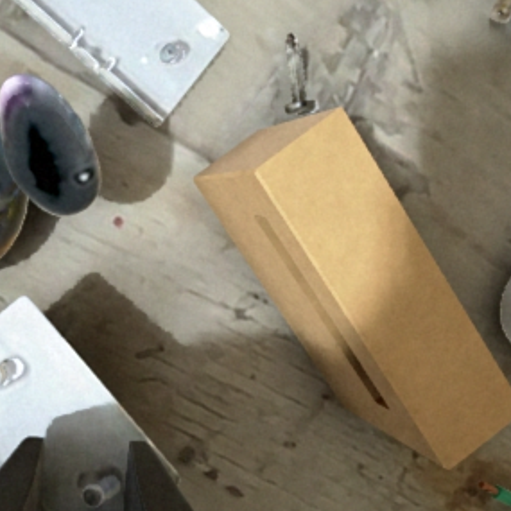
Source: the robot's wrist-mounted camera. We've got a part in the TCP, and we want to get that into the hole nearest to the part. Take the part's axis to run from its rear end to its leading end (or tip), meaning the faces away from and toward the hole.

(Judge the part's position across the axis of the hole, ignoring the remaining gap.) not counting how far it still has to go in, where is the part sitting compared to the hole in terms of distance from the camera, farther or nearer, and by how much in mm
nearer, 10.3 mm
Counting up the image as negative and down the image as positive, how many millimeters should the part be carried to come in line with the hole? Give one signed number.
+14.0 mm
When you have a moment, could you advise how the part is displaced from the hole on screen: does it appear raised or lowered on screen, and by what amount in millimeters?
Raised, 14.0 mm
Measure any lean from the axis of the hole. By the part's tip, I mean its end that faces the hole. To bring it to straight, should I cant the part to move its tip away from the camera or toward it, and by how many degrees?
Tip toward the camera, 6°
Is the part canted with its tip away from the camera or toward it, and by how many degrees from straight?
Tip away from the camera, 6°
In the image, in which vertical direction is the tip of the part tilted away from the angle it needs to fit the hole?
Up
